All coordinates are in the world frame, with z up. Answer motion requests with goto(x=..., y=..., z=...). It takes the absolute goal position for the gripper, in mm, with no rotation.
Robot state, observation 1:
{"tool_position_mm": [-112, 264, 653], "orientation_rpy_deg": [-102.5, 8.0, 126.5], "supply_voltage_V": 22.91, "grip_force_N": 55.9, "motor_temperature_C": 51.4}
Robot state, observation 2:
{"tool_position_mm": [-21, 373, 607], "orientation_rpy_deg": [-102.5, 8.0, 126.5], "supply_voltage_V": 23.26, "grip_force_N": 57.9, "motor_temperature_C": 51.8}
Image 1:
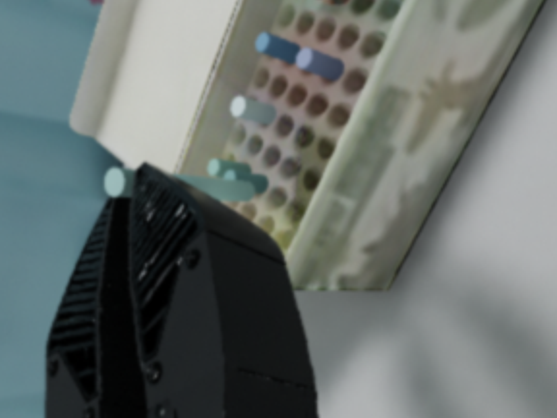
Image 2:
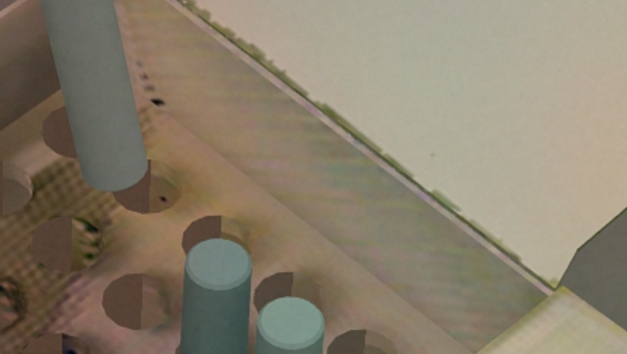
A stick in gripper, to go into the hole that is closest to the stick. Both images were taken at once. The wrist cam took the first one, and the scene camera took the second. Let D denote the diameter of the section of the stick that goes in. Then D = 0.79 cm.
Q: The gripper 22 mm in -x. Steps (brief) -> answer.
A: Now at [-21, 373, 607]
Move by [-22, 0, 0]
x: -21 - 22 = -43
y: 373 + 0 = 373
z: 607 + 0 = 607
So: goto(x=-43, y=373, z=607)
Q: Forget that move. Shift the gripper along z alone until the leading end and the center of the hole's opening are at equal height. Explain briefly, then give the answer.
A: Now at [-21, 373, 607]
Move by [0, 0, -22]
x: -21 + 0 = -21
y: 373 + 0 = 373
z: 607 - 22 = 585
So: goto(x=-21, y=373, z=585)
